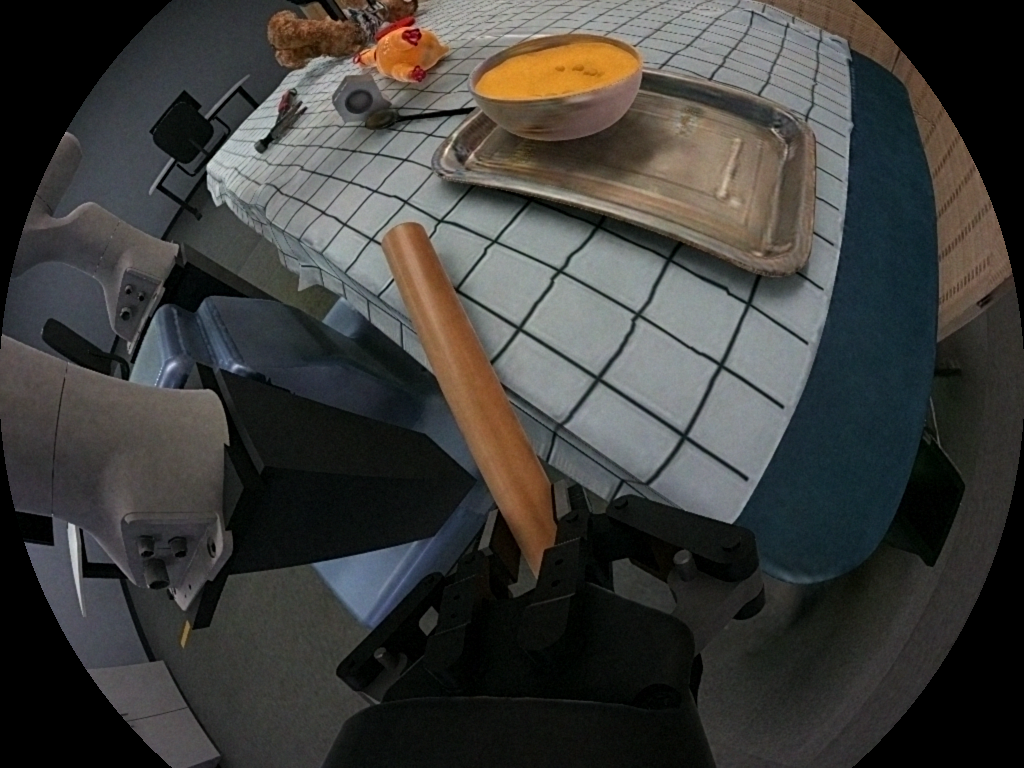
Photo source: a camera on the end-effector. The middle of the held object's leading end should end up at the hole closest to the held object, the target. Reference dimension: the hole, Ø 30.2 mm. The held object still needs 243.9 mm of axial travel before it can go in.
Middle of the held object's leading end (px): (402, 237)
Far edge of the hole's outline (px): (362, 113)
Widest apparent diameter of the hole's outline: 29 px
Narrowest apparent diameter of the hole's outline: 24 px
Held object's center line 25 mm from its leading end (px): (416, 269)
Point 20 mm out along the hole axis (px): (360, 106)
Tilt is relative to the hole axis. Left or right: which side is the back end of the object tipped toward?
Right
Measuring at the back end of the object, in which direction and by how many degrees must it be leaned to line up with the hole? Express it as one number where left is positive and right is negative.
+4°
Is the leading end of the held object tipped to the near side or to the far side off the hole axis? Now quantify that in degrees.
12° to the near side
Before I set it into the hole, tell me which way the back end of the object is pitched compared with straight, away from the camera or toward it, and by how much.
Away from the camera by 12°
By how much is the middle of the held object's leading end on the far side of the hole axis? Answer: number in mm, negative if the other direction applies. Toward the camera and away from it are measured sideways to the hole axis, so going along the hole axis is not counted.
10
